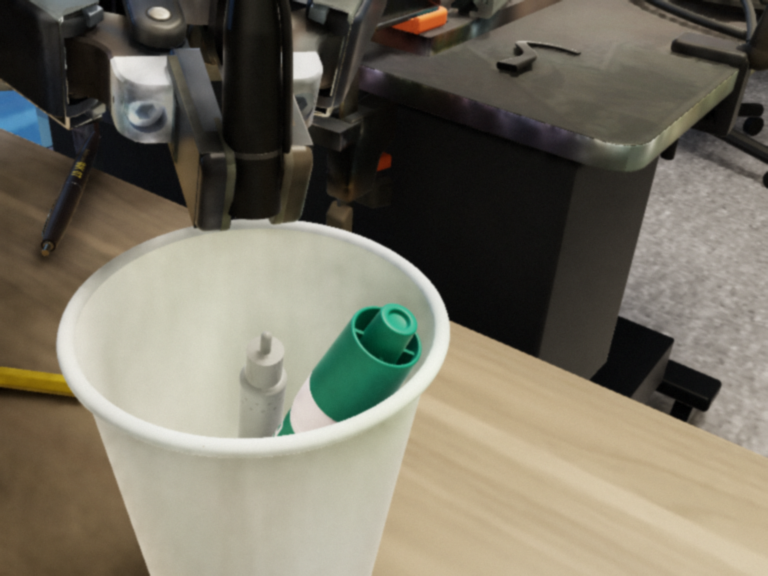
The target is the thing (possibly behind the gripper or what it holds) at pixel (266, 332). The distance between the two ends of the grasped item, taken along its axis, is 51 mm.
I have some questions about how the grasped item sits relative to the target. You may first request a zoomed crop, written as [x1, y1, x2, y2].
[100, 30, 490, 420]
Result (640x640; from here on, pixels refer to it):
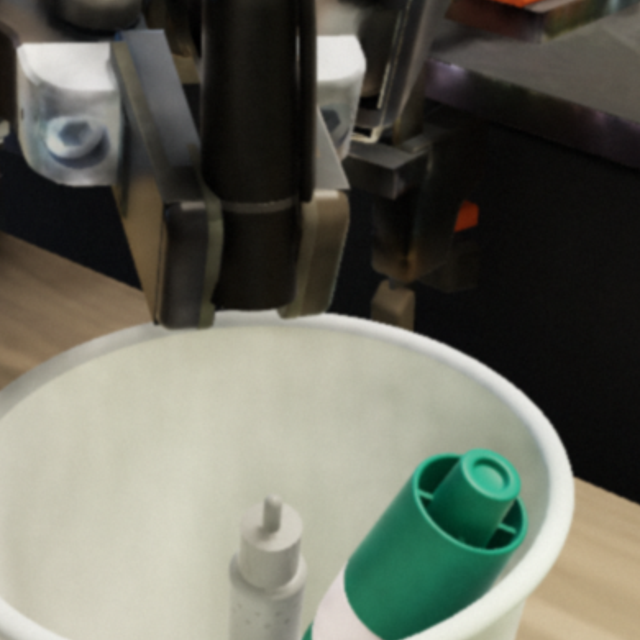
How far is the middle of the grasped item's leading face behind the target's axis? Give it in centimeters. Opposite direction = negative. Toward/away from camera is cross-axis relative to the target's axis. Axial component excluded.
0.1
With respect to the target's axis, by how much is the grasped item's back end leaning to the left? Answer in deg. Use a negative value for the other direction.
-1
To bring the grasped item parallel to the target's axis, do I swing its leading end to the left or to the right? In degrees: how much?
1 degree right
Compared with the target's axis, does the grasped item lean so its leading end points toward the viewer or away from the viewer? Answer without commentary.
Toward
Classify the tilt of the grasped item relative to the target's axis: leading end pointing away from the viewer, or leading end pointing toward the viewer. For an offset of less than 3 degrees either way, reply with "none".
Toward
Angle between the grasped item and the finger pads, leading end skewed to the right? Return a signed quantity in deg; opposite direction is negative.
0
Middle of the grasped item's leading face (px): (250, 292)
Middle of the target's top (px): (273, 496)
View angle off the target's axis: 53 degrees
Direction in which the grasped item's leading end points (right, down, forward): [-0.08, 0.87, 0.48]
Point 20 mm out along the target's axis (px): (271, 376)
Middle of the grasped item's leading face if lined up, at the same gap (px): (270, 294)
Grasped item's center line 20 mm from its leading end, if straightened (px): (246, 146)
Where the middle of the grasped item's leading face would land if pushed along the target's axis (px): (254, 494)
